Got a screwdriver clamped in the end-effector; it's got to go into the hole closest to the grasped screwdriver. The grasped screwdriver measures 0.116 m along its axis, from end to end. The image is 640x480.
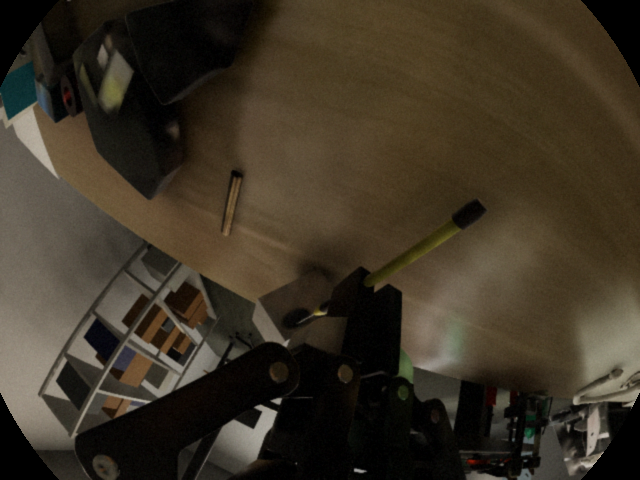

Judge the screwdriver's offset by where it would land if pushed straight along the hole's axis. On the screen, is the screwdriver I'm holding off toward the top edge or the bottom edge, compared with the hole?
bottom
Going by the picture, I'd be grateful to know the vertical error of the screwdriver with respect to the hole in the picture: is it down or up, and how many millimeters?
Down, 6 mm
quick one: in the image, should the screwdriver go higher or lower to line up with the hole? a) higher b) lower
a
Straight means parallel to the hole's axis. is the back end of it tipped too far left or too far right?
right
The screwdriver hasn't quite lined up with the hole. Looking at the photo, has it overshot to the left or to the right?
It has overshot to the left.
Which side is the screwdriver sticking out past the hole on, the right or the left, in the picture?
left
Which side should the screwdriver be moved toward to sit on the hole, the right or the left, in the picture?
right
